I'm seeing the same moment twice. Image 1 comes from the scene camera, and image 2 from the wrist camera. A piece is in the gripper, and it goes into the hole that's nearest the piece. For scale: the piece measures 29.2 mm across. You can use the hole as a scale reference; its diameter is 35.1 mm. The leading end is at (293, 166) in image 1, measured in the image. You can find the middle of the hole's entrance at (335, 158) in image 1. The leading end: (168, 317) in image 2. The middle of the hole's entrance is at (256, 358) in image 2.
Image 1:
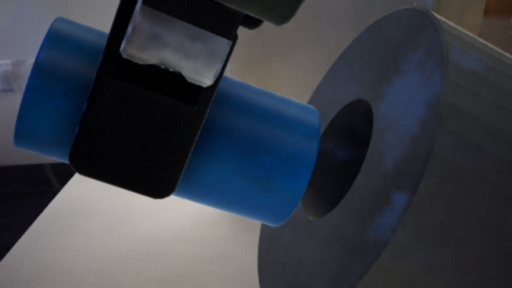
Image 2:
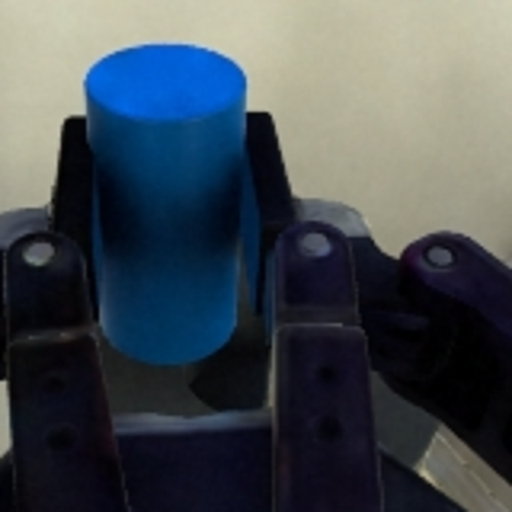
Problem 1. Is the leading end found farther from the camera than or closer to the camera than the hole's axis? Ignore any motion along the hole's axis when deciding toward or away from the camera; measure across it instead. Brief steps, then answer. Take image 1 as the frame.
Image 1: leading end at (293, 166), hole at (335, 158)
Image 2: leading end at (168, 317), hole at (256, 358)
Let g be the gap along the axis, d the offset away from image 1's camera, and s the offset downward in image 1
s ≈ 6.1 mm
In image 1 it looks 7.9 mm out along the axis: 0.92 g + 0.38 d - 0.01 s = 7.9
In image 2 it looks -19.8 mm across the axis (right is positive): 0.89 d - 0.45 s = -19.8
Solving: g = 16.6 mm, d = -19.2 mm
Answer: Closer
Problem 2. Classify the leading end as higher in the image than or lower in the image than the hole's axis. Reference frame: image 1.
Lower
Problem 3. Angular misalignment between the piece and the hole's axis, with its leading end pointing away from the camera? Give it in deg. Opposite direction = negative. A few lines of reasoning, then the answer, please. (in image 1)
If it were straight, the piece would be seen about 71° from end-on
It's seen about 73° from end-on
Its tail end leans 73 - 71 = 2° farther from the camera, so its leading end points closer to the camera
Answer: -2
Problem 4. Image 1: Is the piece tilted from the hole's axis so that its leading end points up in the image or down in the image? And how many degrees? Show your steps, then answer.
Leading end at (293, 166)
50 mm back along its center line: (82, 96)
If it were straight, that would be at (89, 76)
The difference has a component of 21.6 px down in the image
At about 4.68 px/mm, that's 21.6 / 4.68 = 4.6 mm
Its tail end leans asin(4.6 / 50) = 5° that way, so its leading end points up in the image
Answer: 5° up
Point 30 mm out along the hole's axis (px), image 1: (235, 112)
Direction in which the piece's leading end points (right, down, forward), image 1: [0.92, 0.31, 0.23]
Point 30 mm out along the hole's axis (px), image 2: (264, 273)
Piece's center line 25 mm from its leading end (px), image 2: (167, 229)
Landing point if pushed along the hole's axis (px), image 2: (169, 361)
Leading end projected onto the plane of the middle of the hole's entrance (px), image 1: (353, 192)
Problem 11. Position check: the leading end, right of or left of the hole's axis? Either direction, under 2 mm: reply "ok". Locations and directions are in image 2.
Left
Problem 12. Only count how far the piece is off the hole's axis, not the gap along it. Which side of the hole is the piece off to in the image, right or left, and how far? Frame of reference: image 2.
Left, 20.0 mm
